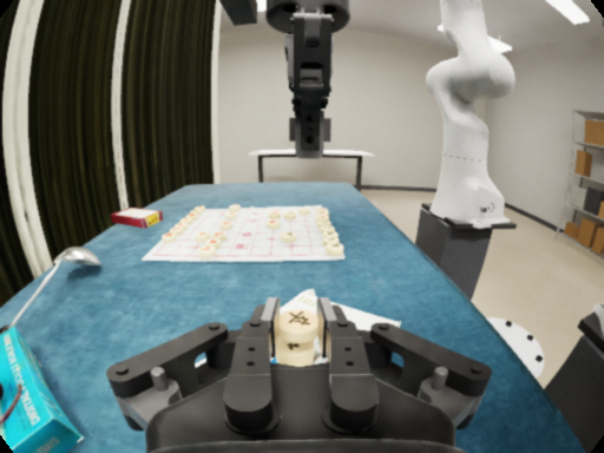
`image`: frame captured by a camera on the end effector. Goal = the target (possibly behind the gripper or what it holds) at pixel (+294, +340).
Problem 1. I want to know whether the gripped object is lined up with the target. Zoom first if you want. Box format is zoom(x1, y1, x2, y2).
zoom(230, 270, 350, 390)
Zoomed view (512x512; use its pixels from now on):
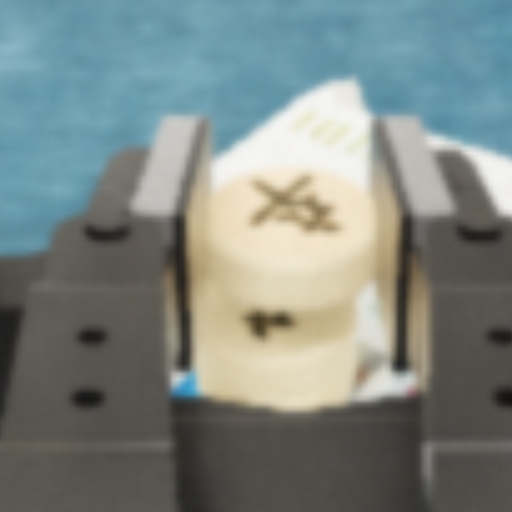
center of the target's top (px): (273, 300)
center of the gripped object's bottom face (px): (290, 262)
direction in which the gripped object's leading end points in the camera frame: [-0.01, 0.97, 0.25]
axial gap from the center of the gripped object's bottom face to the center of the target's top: 9.5 mm
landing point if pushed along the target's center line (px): (291, 307)

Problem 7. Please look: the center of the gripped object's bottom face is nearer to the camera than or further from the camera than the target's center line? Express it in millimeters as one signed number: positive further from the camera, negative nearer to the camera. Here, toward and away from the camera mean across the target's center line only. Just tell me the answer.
-1.5
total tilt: 6°
